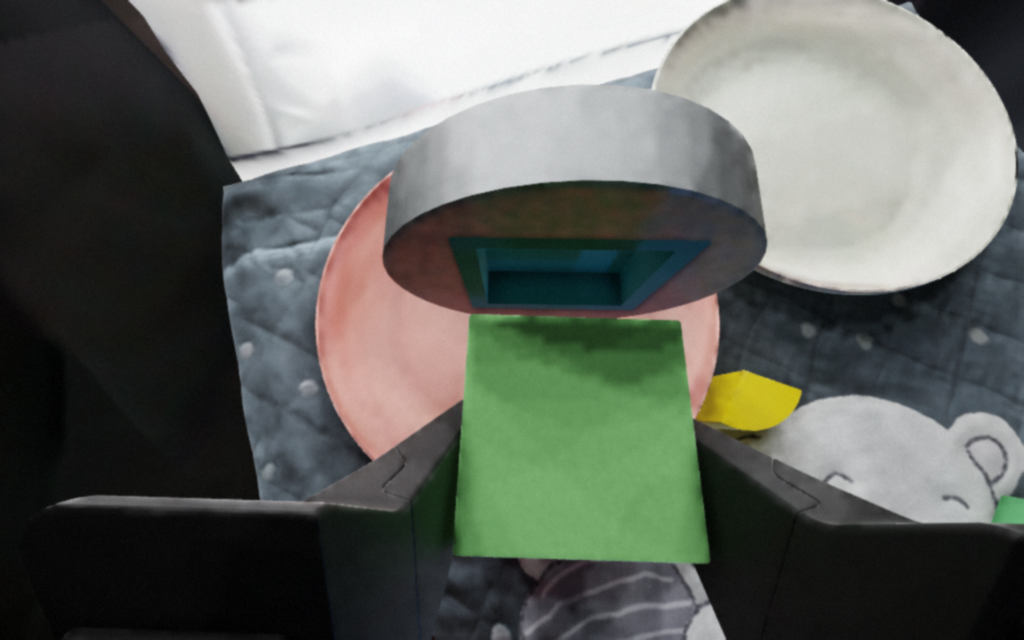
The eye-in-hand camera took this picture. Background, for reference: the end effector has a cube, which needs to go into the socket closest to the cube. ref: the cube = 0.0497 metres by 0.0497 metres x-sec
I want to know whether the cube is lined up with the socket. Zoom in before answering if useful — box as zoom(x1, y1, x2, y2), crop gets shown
zoom(370, 130, 880, 640)
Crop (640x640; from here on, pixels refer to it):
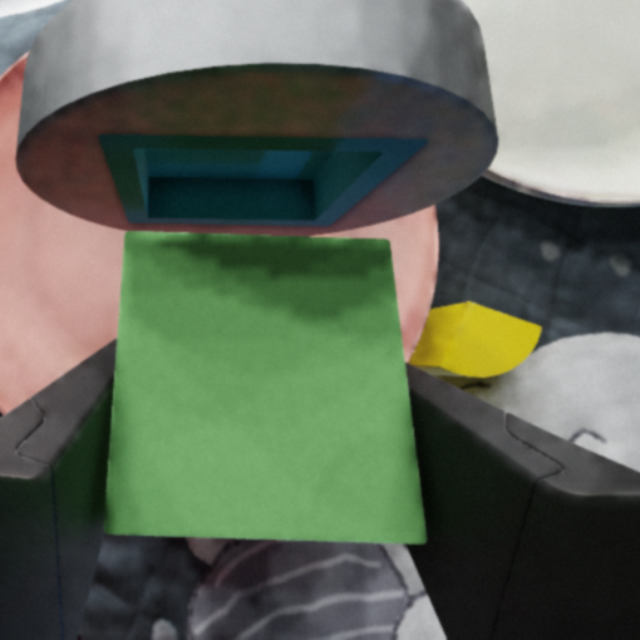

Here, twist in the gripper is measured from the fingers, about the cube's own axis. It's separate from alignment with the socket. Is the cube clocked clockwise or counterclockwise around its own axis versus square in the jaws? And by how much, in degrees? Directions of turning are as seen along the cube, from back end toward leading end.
0.6 degrees clockwise

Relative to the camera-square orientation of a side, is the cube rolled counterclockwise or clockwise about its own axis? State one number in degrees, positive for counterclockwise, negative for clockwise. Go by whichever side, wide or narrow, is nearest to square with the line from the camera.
-7.6

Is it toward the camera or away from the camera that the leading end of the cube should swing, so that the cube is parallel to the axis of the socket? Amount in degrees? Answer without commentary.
6.1 degrees toward

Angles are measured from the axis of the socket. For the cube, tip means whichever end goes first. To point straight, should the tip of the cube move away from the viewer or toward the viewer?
toward

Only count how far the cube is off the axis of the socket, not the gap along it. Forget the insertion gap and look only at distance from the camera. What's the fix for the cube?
Move it away from the camera.
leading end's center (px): (240, 270)
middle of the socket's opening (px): (242, 191)
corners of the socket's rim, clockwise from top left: (132, 148), (384, 152), (315, 220), (147, 217)
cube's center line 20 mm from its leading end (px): (241, 357)
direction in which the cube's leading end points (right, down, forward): [0.03, -0.94, 0.34]
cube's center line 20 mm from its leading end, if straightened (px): (241, 358)
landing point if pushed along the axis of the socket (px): (239, 185)
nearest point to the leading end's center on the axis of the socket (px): (243, 273)
